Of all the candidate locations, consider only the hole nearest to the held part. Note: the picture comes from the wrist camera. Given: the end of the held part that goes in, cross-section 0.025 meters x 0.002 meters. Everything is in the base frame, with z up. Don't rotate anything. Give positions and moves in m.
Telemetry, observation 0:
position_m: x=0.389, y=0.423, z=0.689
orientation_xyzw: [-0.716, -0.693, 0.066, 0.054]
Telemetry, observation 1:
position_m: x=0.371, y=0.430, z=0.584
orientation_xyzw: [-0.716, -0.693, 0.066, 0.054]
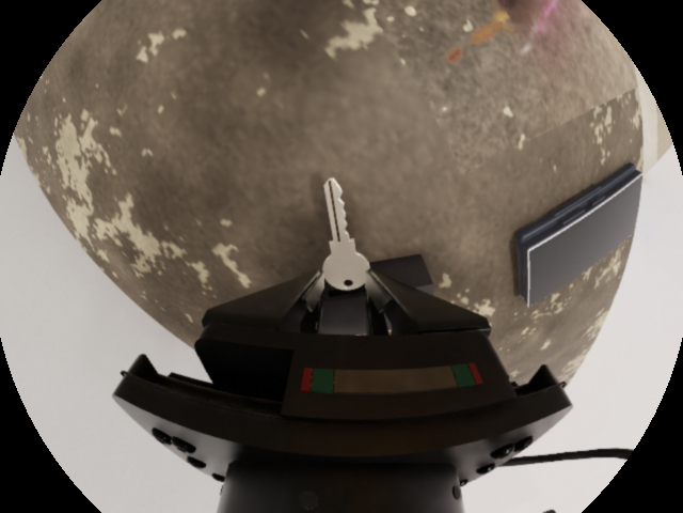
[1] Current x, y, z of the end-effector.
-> x=0.371, y=0.430, z=0.584
